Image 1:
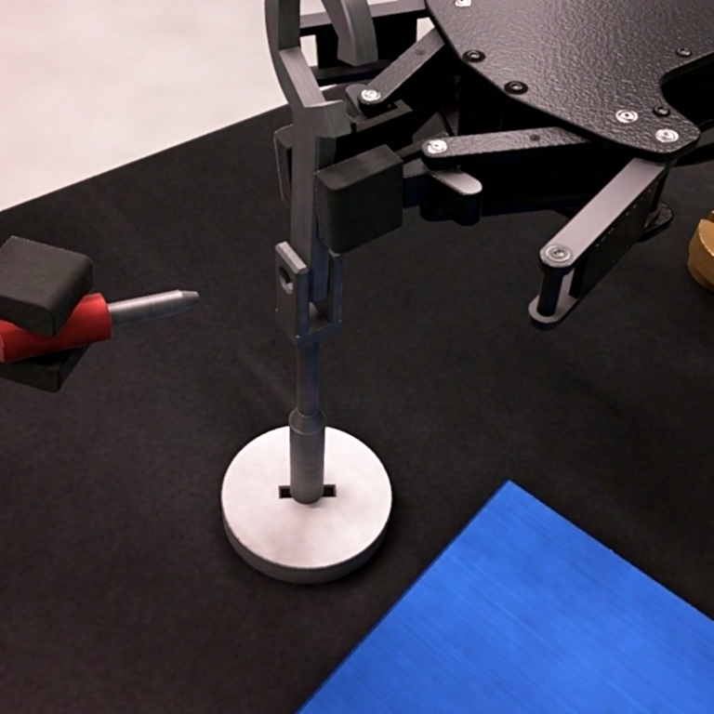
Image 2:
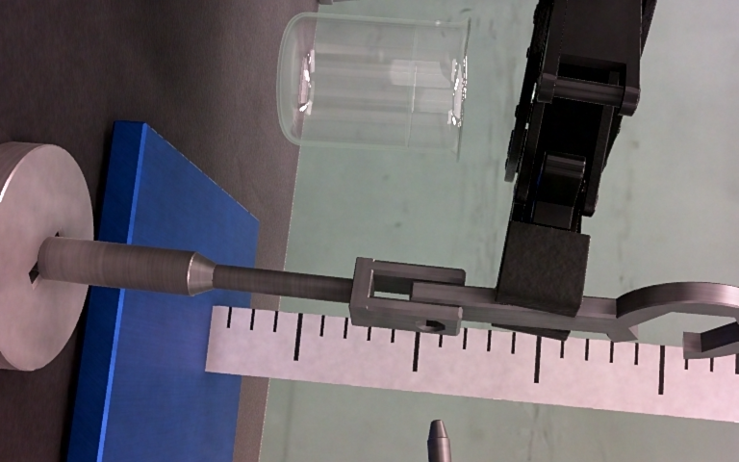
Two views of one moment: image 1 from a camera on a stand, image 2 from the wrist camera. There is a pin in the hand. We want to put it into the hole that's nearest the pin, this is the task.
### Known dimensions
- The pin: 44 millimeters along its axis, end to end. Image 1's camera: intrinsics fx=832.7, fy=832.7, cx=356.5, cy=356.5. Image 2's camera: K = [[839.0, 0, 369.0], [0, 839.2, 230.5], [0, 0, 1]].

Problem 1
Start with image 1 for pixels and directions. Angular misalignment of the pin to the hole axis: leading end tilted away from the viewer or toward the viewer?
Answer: Away

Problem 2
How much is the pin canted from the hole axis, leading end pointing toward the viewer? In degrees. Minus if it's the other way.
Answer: -8

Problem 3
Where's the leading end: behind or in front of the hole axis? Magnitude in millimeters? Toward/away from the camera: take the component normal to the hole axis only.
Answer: 2 mm in front

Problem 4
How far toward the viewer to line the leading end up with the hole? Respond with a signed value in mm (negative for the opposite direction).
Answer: -2

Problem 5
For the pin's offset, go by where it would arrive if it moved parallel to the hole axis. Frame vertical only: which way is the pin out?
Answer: Toward the top

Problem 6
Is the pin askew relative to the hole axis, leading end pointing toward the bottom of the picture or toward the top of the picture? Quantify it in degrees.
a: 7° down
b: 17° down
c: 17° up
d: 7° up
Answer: a

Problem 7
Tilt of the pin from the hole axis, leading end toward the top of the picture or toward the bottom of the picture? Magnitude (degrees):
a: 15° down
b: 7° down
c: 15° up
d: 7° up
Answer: b
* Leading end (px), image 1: [198, 297]
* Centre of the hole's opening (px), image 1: [285, 279]
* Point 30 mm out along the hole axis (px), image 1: [168, 321]
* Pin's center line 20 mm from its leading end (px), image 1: [112, 315]
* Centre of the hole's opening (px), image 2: [430, 325]
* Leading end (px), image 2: [436, 420]
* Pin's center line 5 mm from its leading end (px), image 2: [438, 443]
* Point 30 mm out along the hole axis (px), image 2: [416, 454]
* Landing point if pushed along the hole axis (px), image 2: [446, 326]
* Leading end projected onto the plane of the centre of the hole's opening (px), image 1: [285, 267]
